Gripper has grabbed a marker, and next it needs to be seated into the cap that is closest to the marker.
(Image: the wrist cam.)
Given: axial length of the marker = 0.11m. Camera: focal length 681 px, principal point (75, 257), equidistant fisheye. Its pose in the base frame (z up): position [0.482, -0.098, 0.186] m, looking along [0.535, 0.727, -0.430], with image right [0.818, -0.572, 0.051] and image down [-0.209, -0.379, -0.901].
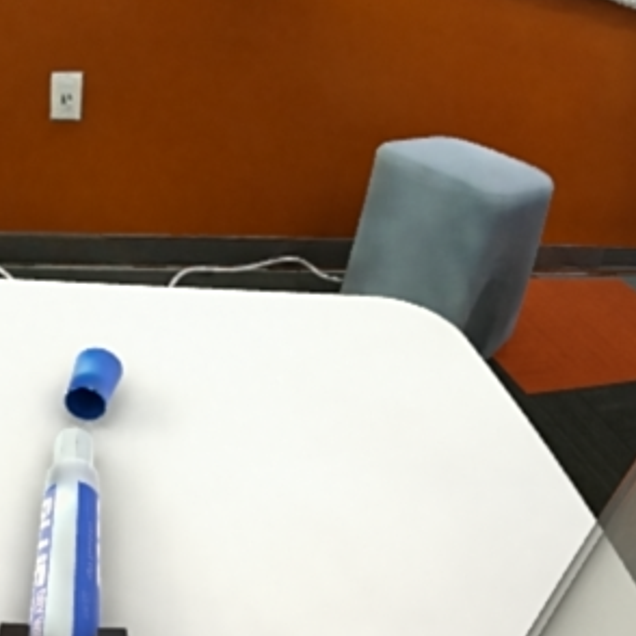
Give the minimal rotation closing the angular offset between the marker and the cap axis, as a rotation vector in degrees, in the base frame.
[3, -4, -12]

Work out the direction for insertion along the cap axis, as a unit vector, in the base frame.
[0.75, 0.66, 0.00]

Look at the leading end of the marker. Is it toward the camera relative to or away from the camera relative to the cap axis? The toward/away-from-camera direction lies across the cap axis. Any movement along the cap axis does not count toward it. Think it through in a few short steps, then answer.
Leading end at (74, 442), cap at (85, 403)
Gap along the axis ≈ 17.1 mm
Pushed straight in, it lands at (85, 412)
Its miss has a component of 7.9 px away from the camera
Scale that way ≈ 2.15 px/mm
Offset = 7.9 / 2.15 = 3.7 mm
Final answer: away

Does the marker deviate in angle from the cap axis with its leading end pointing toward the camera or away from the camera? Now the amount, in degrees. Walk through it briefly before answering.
Leading end at (74, 442)
50 mm back along its center line: (68, 545)
If it were straight, that would be at (32, 550)
The difference has a component of 13.6 px toward the camera
At about 2.15 px/mm, that's 13.6 / 2.15 = 6.3 mm
Its tail end leans asin(6.3 / 50) = 7° that way, so its leading end points away from the camera
Final answer: away, 7 degrees

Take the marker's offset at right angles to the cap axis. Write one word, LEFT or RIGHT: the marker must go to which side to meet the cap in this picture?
LEFT

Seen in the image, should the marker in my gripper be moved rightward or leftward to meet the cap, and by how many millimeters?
Leftward, 1.2 mm

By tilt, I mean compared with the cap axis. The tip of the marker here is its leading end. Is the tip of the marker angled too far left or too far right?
Too far left

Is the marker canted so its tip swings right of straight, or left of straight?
Left

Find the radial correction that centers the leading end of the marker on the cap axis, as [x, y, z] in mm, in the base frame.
[-0.3, 0.3, 3.9]

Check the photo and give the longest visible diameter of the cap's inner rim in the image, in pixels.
40 px

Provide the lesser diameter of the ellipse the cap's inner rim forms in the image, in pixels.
30 px

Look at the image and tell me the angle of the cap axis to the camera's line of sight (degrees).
39 degrees

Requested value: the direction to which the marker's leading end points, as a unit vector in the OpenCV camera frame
[0.03, -0.36, 0.93]

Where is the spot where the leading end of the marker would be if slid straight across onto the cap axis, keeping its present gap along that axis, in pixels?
(73, 433)
